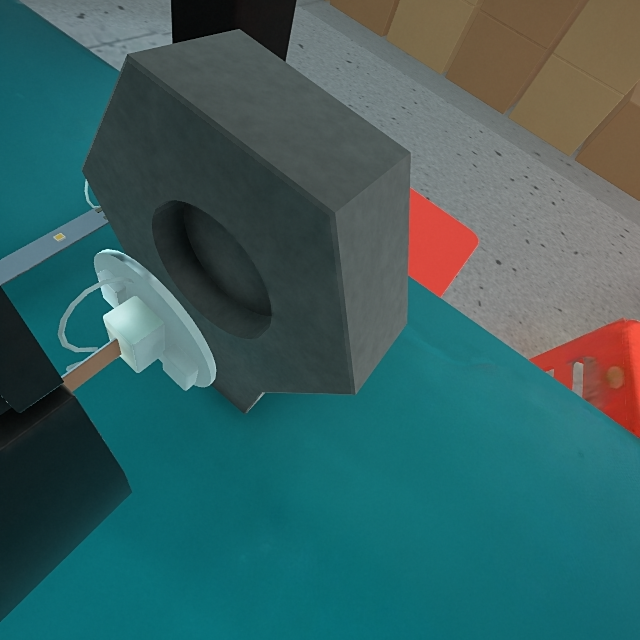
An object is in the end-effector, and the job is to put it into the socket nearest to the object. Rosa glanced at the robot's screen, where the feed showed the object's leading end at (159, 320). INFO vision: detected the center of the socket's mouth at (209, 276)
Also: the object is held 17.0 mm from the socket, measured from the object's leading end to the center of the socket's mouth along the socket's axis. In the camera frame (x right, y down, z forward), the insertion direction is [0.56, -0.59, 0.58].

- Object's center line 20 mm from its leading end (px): (87, 371)
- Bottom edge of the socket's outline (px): (258, 338)
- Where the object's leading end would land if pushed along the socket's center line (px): (207, 285)
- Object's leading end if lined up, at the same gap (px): (159, 312)
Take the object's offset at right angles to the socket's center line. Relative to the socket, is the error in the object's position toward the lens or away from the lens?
Away from the lens
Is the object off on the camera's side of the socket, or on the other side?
the other side
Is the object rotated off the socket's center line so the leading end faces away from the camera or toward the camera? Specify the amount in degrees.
Toward, 3°
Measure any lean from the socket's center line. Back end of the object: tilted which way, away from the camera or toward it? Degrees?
Away from the camera, 3°
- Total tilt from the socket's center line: 3°
